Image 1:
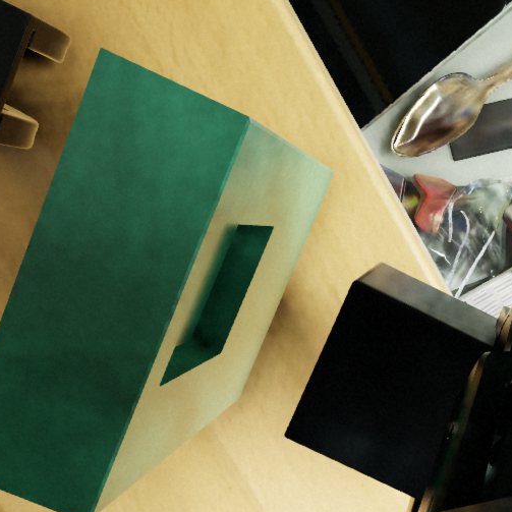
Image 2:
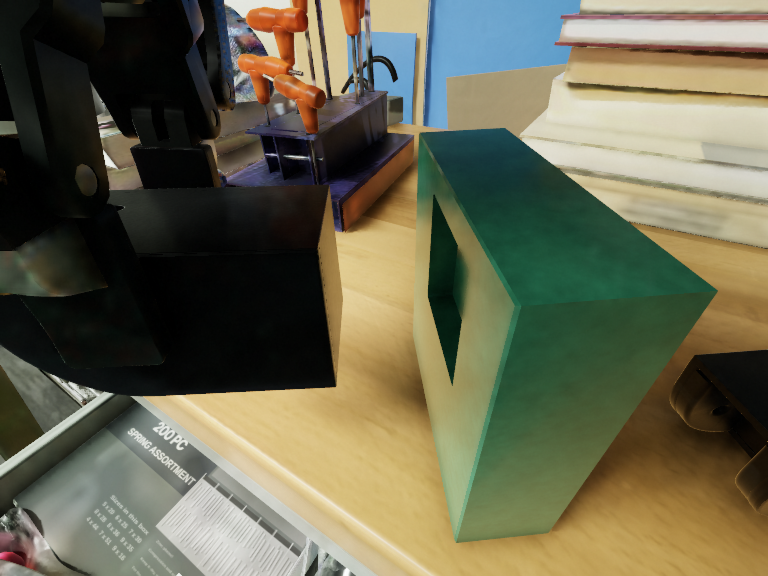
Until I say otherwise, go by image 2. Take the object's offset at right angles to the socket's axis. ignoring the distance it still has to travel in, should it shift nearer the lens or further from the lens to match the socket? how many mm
further from the lens, 8.3 mm
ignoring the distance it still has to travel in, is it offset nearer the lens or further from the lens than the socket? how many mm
nearer the lens, 8.3 mm
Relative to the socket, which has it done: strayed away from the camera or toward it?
toward
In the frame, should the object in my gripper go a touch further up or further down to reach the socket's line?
down
